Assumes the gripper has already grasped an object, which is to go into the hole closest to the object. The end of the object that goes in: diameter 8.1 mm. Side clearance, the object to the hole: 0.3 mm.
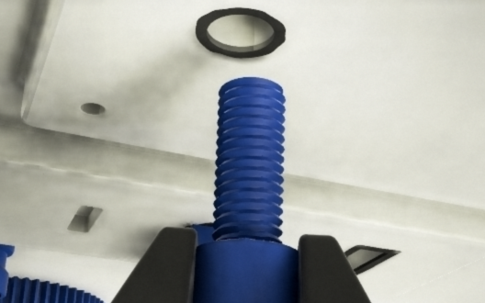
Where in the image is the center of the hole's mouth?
[240, 33]

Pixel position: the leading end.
[252, 92]

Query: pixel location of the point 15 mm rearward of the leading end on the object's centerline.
[248, 209]

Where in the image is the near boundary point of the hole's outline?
[240, 14]

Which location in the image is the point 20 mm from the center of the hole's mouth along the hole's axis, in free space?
[235, 174]

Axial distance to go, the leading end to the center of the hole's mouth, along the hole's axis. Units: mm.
11 mm

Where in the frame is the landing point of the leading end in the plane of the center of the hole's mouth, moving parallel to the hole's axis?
[254, 18]

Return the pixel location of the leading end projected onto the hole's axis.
[238, 106]

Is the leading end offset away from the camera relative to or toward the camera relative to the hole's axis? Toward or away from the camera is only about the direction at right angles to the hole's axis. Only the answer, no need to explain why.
Toward

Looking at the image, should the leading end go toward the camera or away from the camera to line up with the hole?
Away

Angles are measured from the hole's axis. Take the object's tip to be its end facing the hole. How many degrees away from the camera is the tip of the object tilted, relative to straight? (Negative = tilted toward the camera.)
-3°

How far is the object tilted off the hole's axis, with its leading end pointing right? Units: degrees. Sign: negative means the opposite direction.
0
